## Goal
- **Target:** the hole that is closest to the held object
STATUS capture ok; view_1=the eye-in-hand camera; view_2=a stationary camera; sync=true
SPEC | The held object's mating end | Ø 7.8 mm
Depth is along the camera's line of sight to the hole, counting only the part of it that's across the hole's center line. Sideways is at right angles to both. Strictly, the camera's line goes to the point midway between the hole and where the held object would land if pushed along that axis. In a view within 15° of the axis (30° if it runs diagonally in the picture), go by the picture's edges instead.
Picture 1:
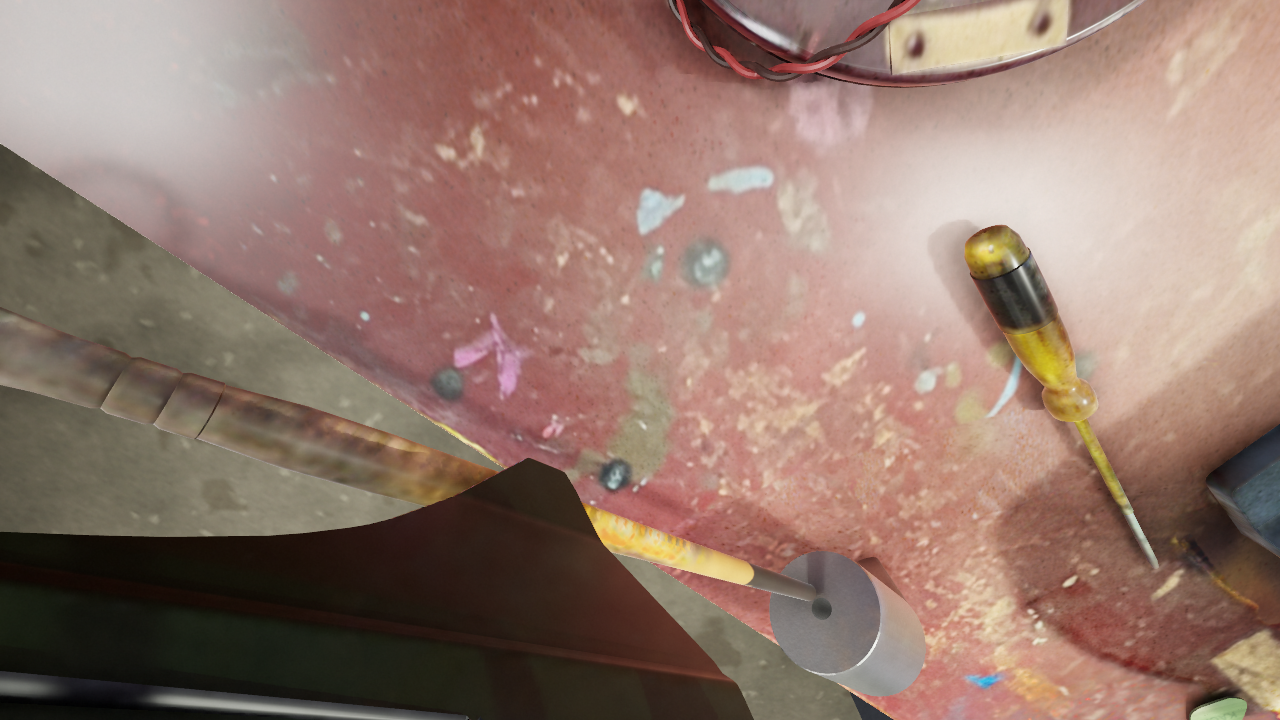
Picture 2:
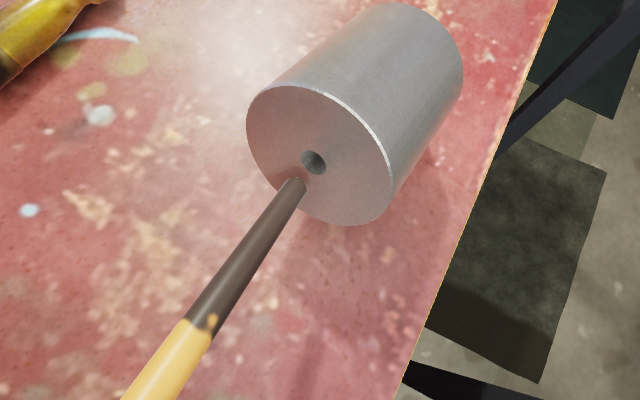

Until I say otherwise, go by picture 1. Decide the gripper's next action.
Tilt the held object's tail end 7 deg toward the top of the picture, pivoting on its leading end. Move the held object 3.3 mm toward the bottom of the picture and 4.7 mm toward the viewer. Then push it straight in.
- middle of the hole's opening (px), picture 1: x=821, y=608
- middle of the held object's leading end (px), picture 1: x=811, y=593
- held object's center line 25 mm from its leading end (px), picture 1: x=780, y=583
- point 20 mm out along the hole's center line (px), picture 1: x=800, y=596
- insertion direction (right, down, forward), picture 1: [0.61, 0.52, 0.60]
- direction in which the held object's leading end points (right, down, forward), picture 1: [0.68, 0.41, 0.61]
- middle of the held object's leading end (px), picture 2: x=299, y=182
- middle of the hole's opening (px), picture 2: x=313, y=163
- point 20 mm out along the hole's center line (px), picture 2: x=272, y=207
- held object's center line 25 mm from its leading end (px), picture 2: x=256, y=244
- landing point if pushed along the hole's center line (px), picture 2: x=307, y=173
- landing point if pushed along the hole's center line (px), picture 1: x=815, y=595

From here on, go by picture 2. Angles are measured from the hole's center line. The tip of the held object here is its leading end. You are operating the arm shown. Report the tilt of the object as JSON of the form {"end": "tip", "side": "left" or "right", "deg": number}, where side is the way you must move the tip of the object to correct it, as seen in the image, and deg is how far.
{"end": "tip", "side": "right", "deg": 5}

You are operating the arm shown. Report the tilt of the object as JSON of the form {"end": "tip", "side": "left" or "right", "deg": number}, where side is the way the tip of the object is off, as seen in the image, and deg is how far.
{"end": "tip", "side": "left", "deg": 5}
